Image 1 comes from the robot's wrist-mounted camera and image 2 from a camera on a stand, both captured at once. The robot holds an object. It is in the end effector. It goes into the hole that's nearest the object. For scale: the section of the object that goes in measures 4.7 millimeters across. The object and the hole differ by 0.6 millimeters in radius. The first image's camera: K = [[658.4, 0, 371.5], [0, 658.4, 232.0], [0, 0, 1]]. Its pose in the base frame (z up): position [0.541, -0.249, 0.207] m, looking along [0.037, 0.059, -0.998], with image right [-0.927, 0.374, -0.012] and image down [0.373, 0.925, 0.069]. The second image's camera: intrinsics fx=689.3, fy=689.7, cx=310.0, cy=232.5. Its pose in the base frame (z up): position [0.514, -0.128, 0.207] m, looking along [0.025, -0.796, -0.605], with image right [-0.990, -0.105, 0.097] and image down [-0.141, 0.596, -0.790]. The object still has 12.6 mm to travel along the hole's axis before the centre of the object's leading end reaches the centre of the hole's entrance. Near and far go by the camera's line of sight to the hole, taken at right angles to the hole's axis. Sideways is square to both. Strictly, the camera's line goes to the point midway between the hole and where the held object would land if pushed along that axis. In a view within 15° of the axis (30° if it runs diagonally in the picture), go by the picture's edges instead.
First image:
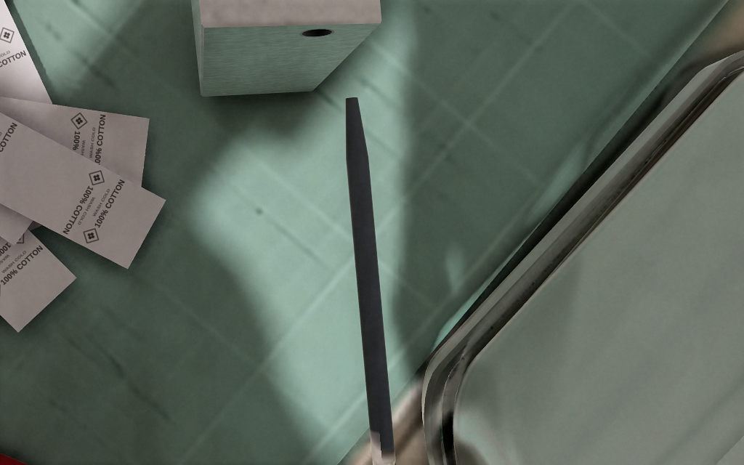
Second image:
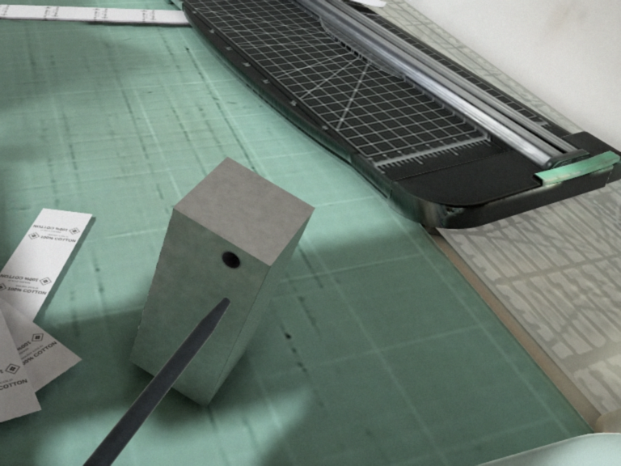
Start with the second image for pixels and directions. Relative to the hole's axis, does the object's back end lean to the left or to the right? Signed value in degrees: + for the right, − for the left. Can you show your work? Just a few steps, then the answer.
Leading end at (226, 301)
50 mm back along its center line: (120, 436)
If it were straight, that would be at (119, 435)
The difference has a component of 1.1 px to the right
At about 4.44 px/mm, that's 1.1 / 4.44 = 0.2 mm
Its back end leans asin(0.2 / 50) = 0° that way
Final answer: 0

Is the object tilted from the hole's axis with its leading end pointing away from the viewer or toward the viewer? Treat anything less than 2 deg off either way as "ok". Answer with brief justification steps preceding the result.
If it were straight, the object would be seen about 50° from end-on
It's seen about 50° from end-on
Its back end leans 50 - 50 = 0°
Final answer: ok

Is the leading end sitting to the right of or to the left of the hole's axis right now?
Right

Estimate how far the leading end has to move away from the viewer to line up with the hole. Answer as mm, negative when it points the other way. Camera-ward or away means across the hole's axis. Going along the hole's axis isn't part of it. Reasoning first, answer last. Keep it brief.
The second image: leading end at (226, 301), hole at (231, 260)
The first image: leading end at (351, 98), hole at (317, 32)
Let g be the gap along the axis, d the offset away from the second image's camera, and s the offset to the right in the second image
s ≈ 6.5 mm
In the second image it looks 9.6 mm out along the axis: 0.73 g + 0.68 d - 0.01 s = 9.6
In the first image it looks 13.0 mm out along the axis: 0.97 g + 0.21 d + 0.09 s = 13.0
Solving: g = 12.7 mm, d = 0.6 mm
Final answer: -0.6
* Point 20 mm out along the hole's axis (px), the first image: (326, 136)
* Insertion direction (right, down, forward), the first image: [-0.09, -0.99, -0.07]
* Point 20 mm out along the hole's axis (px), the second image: (195, 301)
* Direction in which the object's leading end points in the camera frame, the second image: [0.39, -0.53, 0.75]
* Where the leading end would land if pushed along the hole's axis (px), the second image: (247, 275)
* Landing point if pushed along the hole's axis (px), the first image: (345, 34)
